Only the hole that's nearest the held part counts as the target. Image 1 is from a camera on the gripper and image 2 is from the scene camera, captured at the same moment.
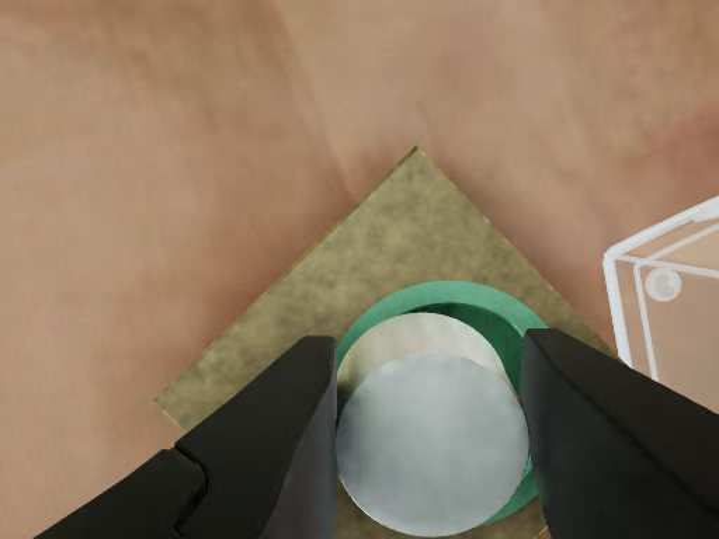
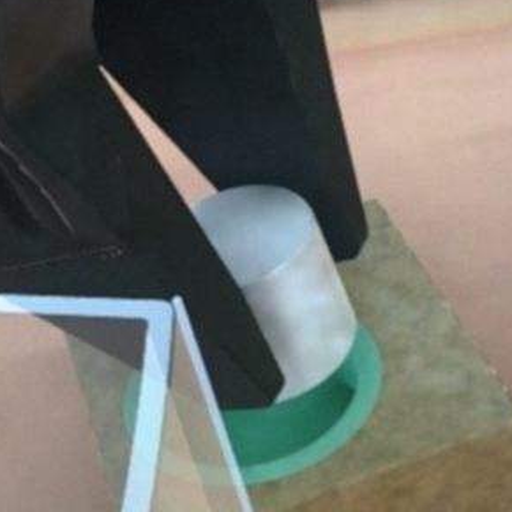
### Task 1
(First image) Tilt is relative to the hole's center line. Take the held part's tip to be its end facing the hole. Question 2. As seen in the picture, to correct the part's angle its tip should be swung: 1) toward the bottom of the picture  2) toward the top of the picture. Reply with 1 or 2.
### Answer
1
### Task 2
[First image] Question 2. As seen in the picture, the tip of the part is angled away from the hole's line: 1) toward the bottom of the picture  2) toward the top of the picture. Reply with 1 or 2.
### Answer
2
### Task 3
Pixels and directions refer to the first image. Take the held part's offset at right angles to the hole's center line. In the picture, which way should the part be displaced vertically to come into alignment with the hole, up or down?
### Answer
Down
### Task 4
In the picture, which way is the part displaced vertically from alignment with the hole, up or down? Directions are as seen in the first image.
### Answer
Up
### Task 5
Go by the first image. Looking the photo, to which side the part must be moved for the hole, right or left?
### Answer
Right
